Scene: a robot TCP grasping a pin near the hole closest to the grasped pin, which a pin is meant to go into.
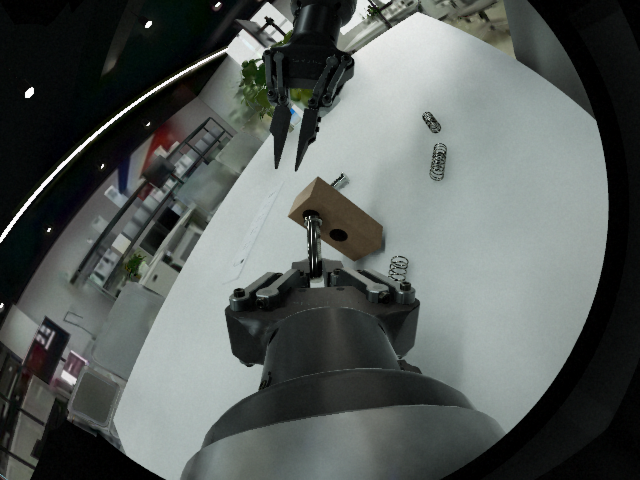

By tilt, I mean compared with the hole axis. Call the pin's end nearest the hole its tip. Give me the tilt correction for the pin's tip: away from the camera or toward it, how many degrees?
Away from the camera, 8°

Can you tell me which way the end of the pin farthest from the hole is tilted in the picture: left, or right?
Right
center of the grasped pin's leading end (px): [313, 220]
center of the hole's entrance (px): [311, 216]
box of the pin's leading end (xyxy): [303, 214, 322, 224]
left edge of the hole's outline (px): [302, 213]
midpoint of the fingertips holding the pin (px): [315, 261]
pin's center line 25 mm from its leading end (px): [314, 244]
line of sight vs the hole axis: 48°
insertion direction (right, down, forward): [0.22, -0.75, 0.62]
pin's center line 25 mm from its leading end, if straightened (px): [306, 240]
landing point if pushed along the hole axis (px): [314, 216]
